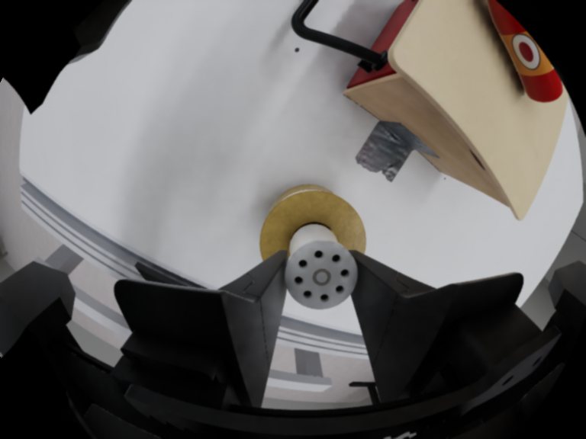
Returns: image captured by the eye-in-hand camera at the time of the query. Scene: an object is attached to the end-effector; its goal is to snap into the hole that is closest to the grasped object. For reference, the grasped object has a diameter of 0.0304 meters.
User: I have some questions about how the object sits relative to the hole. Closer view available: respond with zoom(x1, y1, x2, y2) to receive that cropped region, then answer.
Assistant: zoom(240, 220, 360, 340)
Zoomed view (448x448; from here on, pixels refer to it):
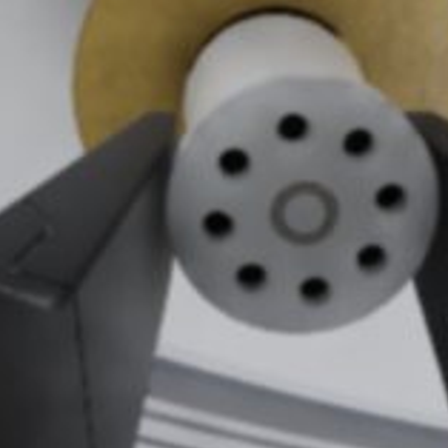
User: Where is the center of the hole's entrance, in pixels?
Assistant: (274, 94)
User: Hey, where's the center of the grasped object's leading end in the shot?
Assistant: (274, 102)
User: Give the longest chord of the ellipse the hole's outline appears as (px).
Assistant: 178 px
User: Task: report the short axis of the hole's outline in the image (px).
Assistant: 170 px
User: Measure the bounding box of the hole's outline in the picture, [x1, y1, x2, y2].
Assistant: [185, 6, 362, 178]
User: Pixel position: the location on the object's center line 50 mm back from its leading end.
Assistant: (300, 197)
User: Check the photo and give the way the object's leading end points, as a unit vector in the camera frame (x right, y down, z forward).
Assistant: [0.03, -0.09, 1.00]
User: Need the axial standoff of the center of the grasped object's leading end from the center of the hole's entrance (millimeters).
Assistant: 3.1 mm
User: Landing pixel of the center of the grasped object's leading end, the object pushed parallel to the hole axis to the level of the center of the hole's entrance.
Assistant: (273, 97)
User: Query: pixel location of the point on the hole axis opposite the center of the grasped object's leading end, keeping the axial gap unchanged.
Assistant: (275, 99)
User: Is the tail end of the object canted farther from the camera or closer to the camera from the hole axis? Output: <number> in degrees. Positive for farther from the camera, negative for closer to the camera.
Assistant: -3.4
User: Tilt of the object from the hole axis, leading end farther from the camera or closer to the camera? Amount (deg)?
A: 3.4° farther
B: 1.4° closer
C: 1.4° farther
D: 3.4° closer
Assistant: A
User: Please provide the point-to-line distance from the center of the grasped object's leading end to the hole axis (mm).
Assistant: 0.5 mm
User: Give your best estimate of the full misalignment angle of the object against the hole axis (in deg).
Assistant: 3.4°
